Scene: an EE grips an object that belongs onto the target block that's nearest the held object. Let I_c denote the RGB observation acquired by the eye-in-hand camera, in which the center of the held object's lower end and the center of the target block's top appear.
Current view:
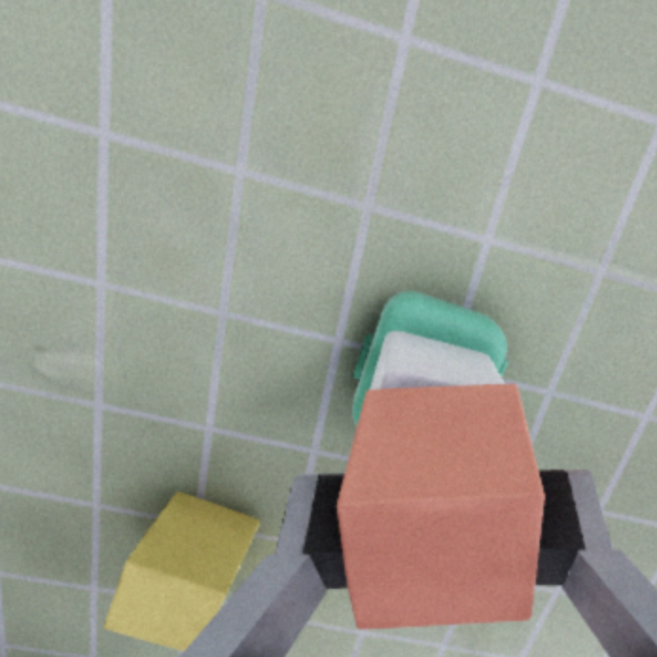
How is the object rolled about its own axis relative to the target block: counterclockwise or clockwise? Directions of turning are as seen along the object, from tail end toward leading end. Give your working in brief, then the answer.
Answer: Across its leading end, its midline runs from (372, 446) to (513, 442)
Matched to the target block, that would run from (374, 428) to (509, 459)
So it's rolled about 18° counterclockwise
Answer: counterclockwise

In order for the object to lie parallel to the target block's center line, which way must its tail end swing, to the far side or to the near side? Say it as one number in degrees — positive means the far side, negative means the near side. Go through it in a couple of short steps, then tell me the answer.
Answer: If it were straight, the object would be seen about 36° from end-on
It's seen about 42° from end-on
Its tail end leans 42 - 36 = 6° to the far side, so its leading end points to the near side
Answer: -6

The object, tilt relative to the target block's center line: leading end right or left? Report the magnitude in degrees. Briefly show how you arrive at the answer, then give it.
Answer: Leading end at (443, 444)
30 mm back along its center line: (447, 553)
If it were straight, that would be at (449, 543)
The difference has a component of 2.6 px left
At about 5.36 px/mm, that's 2.6 / 5.36 = 0.5 mm
Its tail end leans asin(0.5 / 30) = 1° that way, so its leading end points right
Answer: 1 deg right

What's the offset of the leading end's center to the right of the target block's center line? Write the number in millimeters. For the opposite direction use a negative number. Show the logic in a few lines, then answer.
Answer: Leading end at (443, 444), target block at (435, 440)
Gap along the axis ≈ 1.9 mm
Pushed straight on, it lands at (443, 439)
Its miss has a component of 7.7 px right
Scale that way ≈ 4.02 px/mm
Offset = 7.7 / 4.02 = 1.9 mm
Answer: +1.9

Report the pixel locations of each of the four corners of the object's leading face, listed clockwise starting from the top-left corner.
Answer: (366, 386), (517, 382), (510, 495), (378, 498)

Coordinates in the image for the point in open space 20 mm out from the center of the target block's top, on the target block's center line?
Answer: (437, 497)

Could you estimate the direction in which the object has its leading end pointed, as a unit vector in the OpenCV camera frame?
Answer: [-0.01, -0.46, 0.89]

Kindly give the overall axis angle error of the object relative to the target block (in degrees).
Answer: 5
